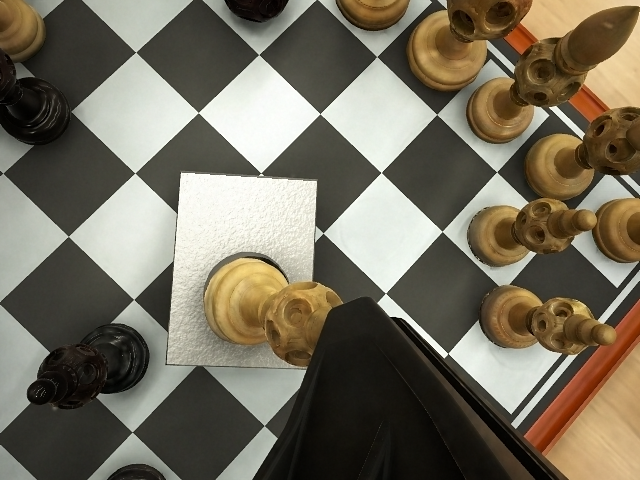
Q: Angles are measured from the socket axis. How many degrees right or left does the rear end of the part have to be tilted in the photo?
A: 26.5° left.
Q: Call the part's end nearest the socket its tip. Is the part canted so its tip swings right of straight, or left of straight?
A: Left
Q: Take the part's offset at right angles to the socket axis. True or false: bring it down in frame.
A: False
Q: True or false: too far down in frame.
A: True
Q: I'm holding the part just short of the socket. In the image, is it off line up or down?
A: down
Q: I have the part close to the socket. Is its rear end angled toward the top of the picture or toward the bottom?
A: Bottom
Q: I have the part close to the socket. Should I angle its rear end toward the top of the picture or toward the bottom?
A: Top
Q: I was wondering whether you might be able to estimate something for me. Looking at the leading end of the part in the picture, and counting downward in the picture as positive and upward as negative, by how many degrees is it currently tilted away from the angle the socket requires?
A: -5.1°
